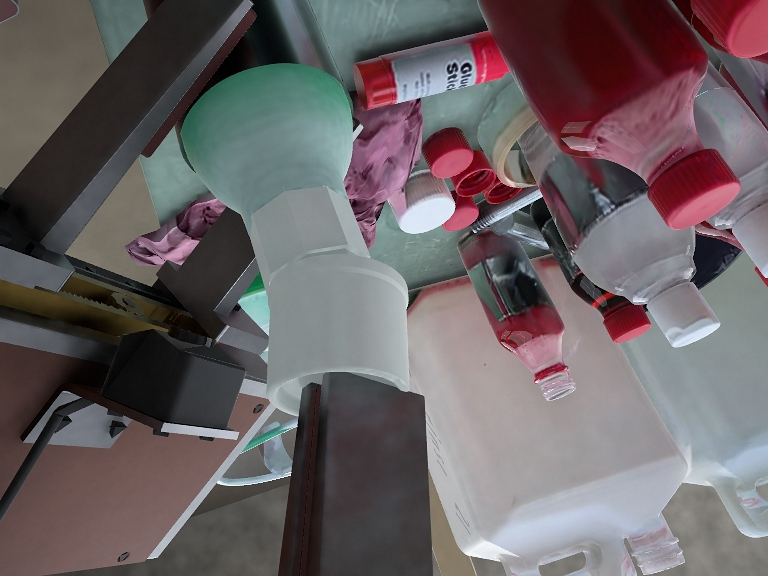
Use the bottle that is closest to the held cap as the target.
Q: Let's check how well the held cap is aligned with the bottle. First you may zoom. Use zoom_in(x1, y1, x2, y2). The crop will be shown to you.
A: zoom_in(200, 190, 420, 410)
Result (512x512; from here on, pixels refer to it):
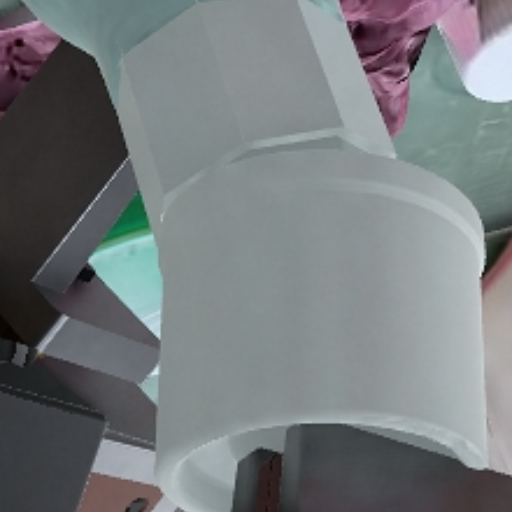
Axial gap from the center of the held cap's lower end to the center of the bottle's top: 0.66 cm
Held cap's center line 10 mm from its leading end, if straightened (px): [354, 319]
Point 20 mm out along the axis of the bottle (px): [337, 376]

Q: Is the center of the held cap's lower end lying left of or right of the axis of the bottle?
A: Right

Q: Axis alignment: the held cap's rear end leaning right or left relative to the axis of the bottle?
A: Left

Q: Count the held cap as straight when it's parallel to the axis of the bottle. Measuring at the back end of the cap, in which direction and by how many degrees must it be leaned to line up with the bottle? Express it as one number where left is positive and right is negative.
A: -16.6°
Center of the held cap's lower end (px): [322, 230]
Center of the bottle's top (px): [277, 201]
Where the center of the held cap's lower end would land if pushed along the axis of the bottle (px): [302, 174]
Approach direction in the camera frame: [-0.33, -0.84, 0.43]
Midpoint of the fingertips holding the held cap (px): [381, 480]
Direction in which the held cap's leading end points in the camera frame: [-0.04, -0.85, 0.52]

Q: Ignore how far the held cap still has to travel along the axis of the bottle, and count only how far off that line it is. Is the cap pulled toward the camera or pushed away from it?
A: pulled

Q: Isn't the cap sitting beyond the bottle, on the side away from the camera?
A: No

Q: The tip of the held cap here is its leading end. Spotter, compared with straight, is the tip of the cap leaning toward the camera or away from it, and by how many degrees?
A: Away from the camera, 5.8°

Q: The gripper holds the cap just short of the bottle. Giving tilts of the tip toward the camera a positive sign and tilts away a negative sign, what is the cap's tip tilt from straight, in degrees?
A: -5.8°
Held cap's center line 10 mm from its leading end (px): [322, 321]
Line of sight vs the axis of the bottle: 61.6 degrees
